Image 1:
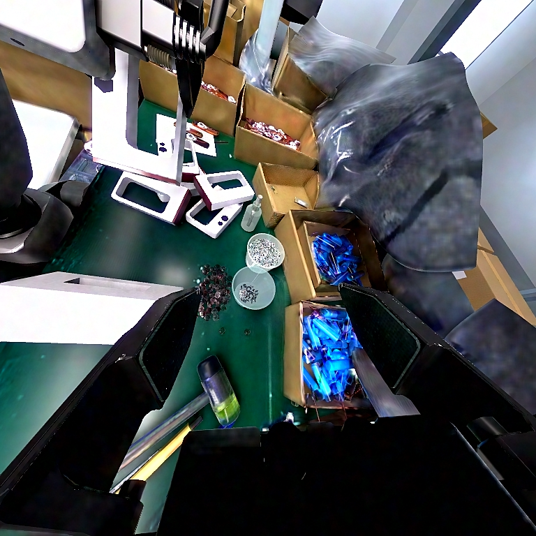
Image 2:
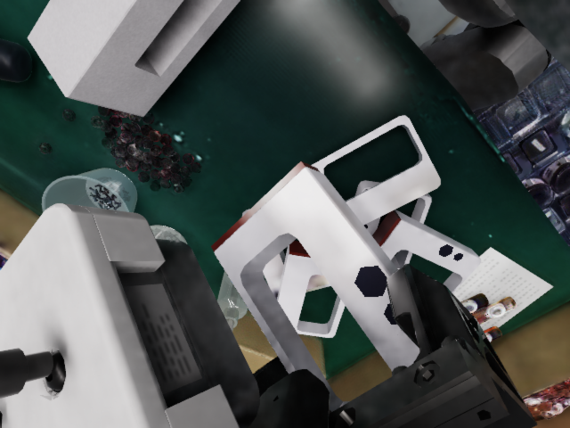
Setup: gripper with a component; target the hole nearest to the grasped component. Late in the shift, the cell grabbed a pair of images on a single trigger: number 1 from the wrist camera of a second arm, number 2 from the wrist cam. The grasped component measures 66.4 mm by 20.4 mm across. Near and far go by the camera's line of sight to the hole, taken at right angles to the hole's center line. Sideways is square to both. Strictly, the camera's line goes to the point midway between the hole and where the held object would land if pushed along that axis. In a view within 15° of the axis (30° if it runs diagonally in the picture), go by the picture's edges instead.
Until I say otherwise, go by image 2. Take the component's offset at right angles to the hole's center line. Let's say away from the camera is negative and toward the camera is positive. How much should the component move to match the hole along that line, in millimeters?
-8.0 mm
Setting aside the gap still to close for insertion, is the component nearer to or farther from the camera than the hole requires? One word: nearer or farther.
nearer
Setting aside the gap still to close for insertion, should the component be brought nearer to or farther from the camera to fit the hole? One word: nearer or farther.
farther
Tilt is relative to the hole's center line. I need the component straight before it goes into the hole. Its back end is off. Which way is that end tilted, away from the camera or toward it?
Toward the camera.
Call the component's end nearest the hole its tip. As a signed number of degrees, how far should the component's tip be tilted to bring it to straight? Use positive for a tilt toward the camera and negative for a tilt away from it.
+9°
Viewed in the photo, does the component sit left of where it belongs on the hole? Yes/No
Yes
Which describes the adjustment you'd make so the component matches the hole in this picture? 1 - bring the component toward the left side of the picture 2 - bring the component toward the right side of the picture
2
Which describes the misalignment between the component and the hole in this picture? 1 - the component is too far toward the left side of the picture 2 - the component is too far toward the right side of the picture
1
